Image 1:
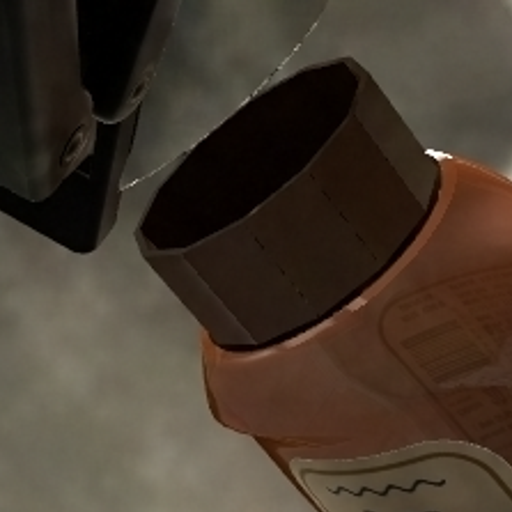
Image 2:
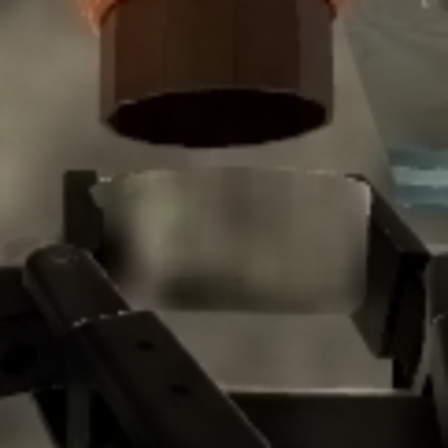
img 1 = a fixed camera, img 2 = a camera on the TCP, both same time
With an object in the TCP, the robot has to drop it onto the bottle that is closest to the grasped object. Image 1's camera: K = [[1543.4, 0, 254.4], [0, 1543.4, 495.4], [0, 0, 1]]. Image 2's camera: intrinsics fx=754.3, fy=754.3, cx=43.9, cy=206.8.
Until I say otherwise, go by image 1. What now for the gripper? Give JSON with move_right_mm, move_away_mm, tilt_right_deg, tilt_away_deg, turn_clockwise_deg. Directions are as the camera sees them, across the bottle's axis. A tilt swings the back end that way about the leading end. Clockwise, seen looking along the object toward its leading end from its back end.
{"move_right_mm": -0.7, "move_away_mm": 3.2, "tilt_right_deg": 0, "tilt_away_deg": -1, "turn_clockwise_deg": 0}
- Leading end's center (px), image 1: x=196, y=84
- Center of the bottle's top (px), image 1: x=246, y=154
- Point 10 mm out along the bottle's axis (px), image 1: x=209, y=107
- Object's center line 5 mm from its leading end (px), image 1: x=176, y=59
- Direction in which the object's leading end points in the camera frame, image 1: [0.60, 0.66, 0.45]
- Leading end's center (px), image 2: x=224, y=191
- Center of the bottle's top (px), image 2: x=213, y=122
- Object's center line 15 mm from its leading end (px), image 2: x=223, y=266
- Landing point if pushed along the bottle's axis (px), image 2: x=223, y=119
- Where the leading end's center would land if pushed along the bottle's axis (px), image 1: x=253, y=156
